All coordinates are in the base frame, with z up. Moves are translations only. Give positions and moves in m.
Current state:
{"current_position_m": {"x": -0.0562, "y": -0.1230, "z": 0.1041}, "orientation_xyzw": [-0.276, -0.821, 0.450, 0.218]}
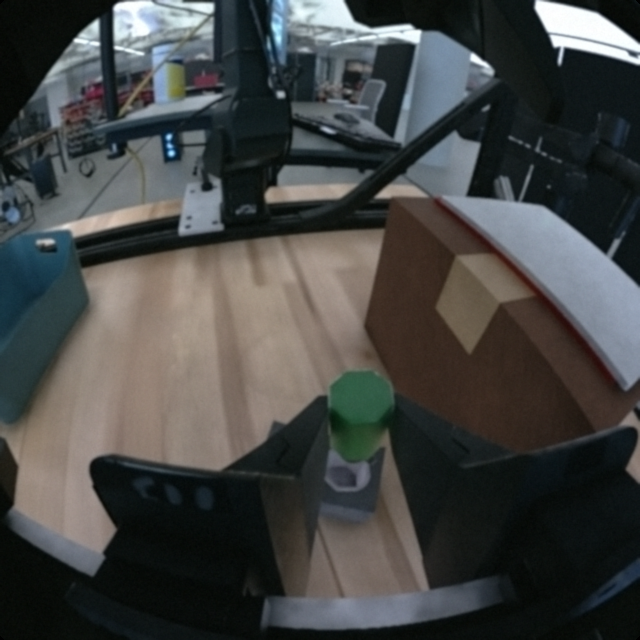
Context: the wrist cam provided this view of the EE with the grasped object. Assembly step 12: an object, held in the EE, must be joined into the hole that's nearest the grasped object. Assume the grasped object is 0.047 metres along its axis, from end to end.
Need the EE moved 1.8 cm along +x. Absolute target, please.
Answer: {"x": -0.0382, "y": -0.1230, "z": 0.1041}

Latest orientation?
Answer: [-0.276, -0.821, 0.450, 0.218]
